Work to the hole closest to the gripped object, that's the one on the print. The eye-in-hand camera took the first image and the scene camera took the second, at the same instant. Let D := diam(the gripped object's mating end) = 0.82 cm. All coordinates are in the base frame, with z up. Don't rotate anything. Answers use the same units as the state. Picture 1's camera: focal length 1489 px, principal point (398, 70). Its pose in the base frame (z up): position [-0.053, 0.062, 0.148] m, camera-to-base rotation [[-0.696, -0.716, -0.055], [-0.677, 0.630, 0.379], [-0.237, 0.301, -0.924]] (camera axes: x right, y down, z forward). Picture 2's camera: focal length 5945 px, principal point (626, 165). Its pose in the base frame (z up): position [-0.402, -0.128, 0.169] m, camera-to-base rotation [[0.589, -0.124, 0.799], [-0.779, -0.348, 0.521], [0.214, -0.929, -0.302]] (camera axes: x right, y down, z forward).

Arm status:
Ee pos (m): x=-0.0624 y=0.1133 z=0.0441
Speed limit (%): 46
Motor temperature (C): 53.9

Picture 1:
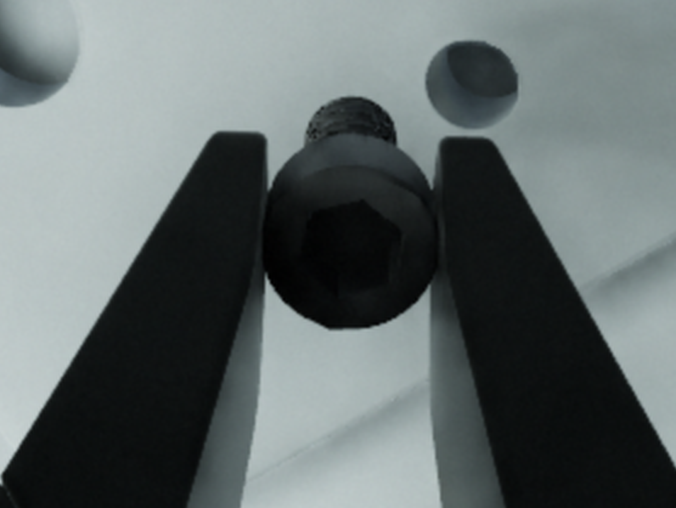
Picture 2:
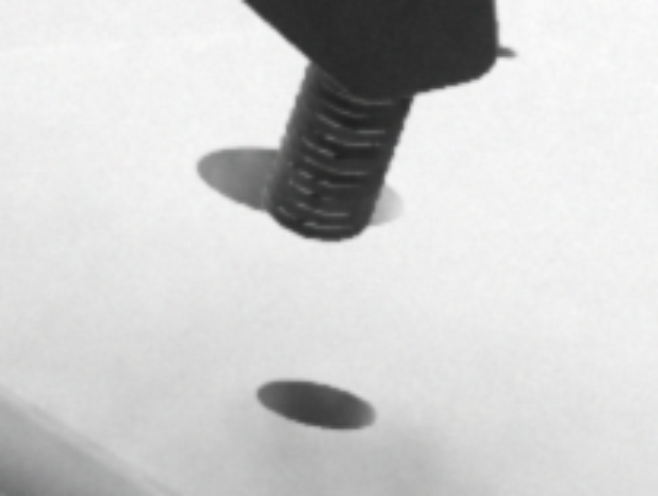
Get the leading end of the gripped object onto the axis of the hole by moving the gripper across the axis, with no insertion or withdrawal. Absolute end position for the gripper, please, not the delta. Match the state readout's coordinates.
x=-0.0674 y=0.1058 z=0.0441
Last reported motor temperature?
53.9 C
